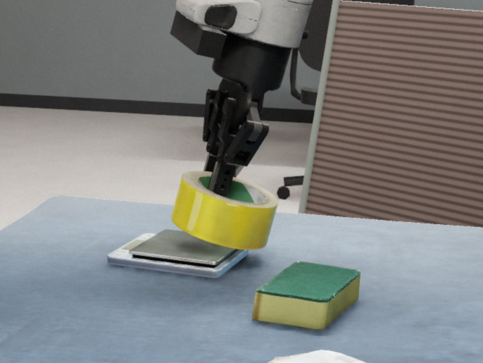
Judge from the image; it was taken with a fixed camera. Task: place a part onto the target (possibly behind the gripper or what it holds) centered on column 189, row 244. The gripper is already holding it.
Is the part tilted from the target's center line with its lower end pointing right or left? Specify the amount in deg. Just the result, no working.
14° left

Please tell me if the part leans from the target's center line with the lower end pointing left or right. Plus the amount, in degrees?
14° left

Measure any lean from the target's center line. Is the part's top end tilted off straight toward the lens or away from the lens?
Toward the lens, 3 degrees.

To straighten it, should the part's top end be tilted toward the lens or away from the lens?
Away from the lens, 3 degrees.

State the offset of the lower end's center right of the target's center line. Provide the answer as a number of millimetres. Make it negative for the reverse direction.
31.1

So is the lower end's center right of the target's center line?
Yes

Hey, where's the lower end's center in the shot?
(219, 229)

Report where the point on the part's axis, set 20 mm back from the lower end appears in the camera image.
(224, 212)

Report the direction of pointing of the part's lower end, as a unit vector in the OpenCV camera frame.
[-0.27, 0.93, 0.26]

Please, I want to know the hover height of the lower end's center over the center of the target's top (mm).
17.0

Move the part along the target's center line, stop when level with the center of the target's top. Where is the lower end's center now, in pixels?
(219, 245)

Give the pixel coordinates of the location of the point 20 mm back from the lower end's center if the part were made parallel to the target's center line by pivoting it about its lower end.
(220, 211)
